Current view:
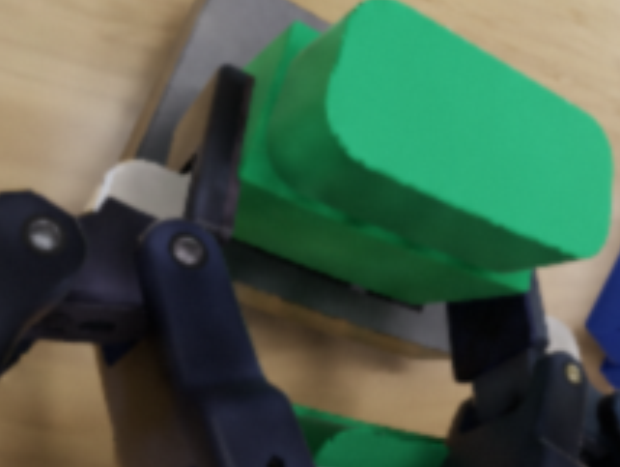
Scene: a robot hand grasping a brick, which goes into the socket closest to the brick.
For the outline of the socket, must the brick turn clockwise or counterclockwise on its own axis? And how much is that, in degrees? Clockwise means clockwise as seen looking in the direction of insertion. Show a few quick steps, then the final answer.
Across its leading end, its midline runs from (303, 265) to (338, 142)
Matched to the socket, that would run from (303, 265) to (339, 143)
So it's rolled about 0°
So: 0°

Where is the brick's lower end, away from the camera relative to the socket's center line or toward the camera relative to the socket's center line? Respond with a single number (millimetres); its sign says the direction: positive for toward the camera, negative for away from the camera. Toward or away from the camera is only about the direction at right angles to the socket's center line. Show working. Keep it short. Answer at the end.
Leading end at (321, 202), socket at (331, 208)
Gap along the axis ≈ 3.2 mm
Pushed straight in, it lands at (315, 204)
Its miss has a component of 13.8 px toward the camera
Scale that way ≈ 3.67 px/mm
Offset = 13.8 / 3.67 = 3.8 mm
So: +3.8

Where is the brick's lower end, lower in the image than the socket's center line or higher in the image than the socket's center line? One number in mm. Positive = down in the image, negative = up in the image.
-2.0

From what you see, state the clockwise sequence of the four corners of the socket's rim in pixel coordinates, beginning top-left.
(233, 89), (447, 194), (422, 313), (182, 219)

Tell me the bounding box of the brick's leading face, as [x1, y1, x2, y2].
[172, 85, 440, 305]

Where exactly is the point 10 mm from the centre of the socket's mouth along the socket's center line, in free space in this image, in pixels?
(353, 201)

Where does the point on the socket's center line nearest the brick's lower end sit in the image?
(337, 206)

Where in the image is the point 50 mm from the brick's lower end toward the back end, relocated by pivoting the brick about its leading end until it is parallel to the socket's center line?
(467, 150)
